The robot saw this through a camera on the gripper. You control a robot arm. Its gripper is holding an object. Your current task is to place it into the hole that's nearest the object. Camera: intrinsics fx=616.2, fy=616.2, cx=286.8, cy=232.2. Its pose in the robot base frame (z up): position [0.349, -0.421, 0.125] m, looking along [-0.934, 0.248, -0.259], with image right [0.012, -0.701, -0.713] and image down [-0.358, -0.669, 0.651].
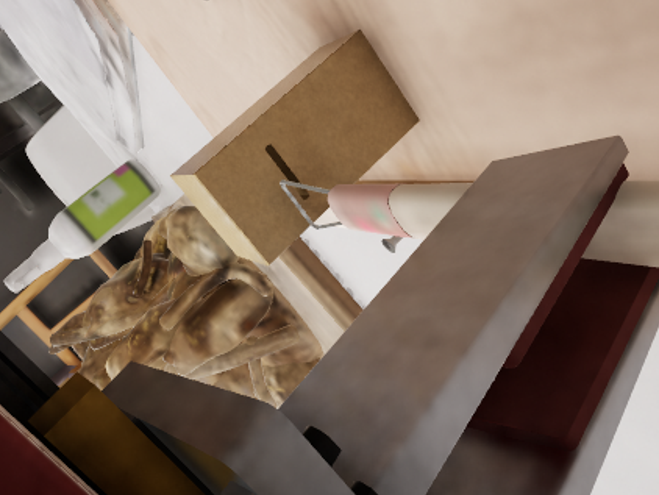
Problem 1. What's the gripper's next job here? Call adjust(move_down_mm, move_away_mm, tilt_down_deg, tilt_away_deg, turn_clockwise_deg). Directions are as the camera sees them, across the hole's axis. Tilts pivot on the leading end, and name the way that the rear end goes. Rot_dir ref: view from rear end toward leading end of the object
adjust(-11.1, -2.8, 0, -1, 0)
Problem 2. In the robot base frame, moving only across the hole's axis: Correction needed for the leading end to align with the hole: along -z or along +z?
-z
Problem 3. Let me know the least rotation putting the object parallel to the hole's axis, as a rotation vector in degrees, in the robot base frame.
[0, -1, 0]
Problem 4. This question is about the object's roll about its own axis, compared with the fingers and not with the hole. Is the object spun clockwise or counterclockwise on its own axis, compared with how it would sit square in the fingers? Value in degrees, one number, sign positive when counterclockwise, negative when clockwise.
1
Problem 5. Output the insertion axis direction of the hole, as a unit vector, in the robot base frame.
[-0.83, 0.55, 0.00]
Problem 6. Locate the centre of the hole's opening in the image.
[287, 172]
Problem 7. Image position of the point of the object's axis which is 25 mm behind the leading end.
[330, 206]
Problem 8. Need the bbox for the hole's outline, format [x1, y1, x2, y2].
[264, 142, 310, 201]
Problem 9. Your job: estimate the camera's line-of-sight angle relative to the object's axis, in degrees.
25
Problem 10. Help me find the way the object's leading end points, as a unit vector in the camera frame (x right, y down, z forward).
[-0.41, -0.07, 0.91]
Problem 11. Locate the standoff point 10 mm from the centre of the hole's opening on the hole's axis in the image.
[299, 172]
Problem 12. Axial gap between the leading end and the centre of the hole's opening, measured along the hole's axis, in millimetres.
2 mm
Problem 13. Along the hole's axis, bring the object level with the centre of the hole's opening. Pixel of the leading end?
[294, 204]
